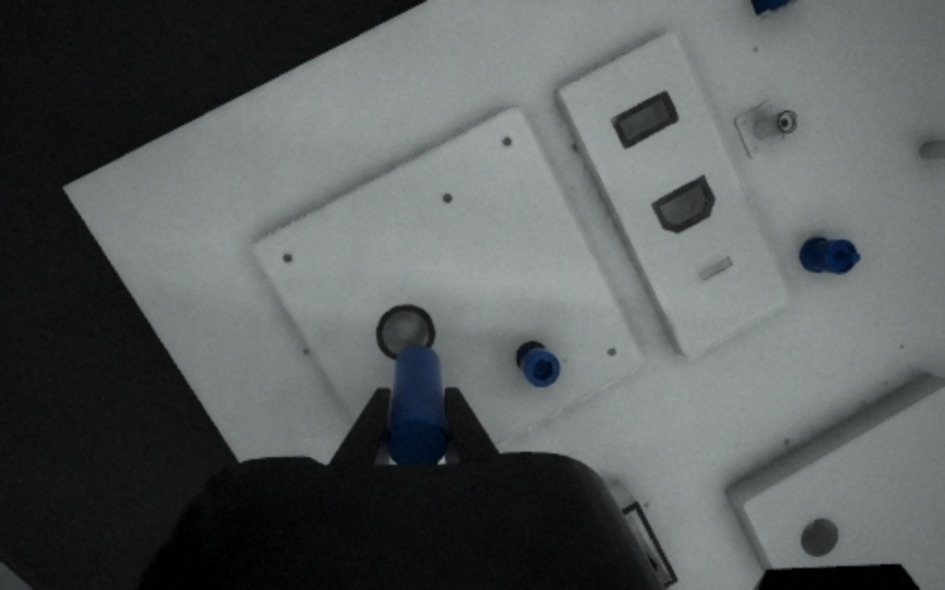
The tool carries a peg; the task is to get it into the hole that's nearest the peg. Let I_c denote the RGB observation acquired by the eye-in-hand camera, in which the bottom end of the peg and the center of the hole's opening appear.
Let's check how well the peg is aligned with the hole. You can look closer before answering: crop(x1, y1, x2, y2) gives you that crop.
crop(300, 280, 500, 480)
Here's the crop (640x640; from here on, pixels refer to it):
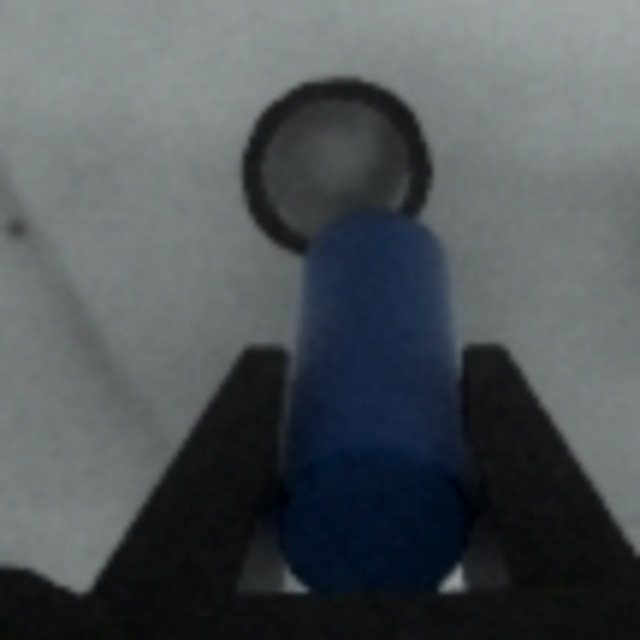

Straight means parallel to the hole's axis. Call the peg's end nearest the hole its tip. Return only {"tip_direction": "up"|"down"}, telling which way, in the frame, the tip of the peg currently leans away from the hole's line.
{"tip_direction": "up"}

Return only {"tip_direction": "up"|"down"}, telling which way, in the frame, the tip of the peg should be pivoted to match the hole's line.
{"tip_direction": "down"}

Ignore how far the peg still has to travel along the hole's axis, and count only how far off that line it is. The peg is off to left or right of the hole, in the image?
Right

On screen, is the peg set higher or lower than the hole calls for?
lower
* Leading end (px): (375, 274)
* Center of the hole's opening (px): (336, 172)
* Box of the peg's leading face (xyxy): [301, 206, 449, 341]
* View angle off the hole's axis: 10 degrees
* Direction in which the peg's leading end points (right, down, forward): [-0.09, -0.30, 0.95]
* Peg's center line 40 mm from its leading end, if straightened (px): (385, 383)
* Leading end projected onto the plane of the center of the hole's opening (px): (373, 244)
